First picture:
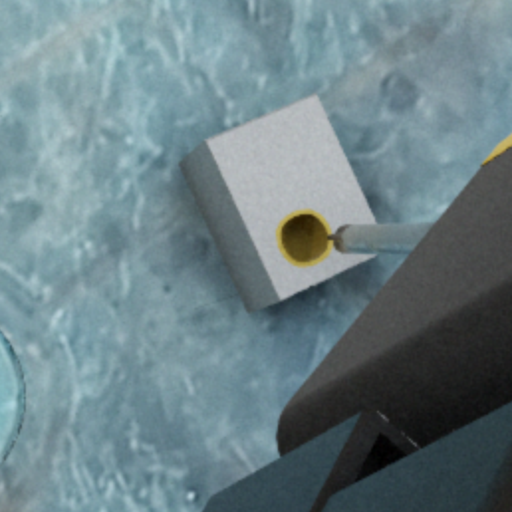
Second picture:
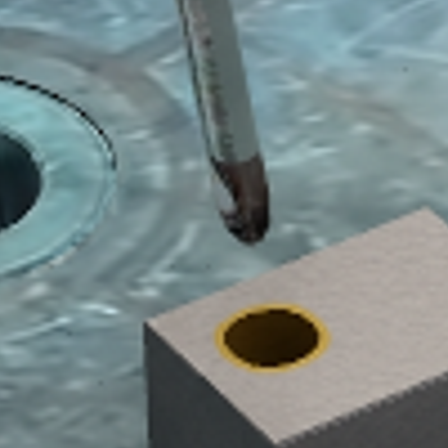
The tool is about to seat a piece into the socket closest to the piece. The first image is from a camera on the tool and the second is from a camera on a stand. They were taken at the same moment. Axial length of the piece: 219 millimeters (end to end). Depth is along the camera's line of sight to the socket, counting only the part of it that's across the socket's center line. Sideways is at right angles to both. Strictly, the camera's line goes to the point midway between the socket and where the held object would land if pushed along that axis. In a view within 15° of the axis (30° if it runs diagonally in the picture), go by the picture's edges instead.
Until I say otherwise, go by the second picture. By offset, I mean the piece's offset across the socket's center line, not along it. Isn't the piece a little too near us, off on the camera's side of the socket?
Yes
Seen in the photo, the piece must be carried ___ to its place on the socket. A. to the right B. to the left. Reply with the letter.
A
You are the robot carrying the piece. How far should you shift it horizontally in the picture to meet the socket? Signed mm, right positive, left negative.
+2 mm
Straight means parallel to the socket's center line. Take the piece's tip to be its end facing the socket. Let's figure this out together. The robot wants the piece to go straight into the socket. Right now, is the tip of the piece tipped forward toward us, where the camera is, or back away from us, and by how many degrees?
Back away from us, 3 degrees.
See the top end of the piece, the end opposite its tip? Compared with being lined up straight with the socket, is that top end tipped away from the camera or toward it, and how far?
Toward the camera, 3 degrees.
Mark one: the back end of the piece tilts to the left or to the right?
left
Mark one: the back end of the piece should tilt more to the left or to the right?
right
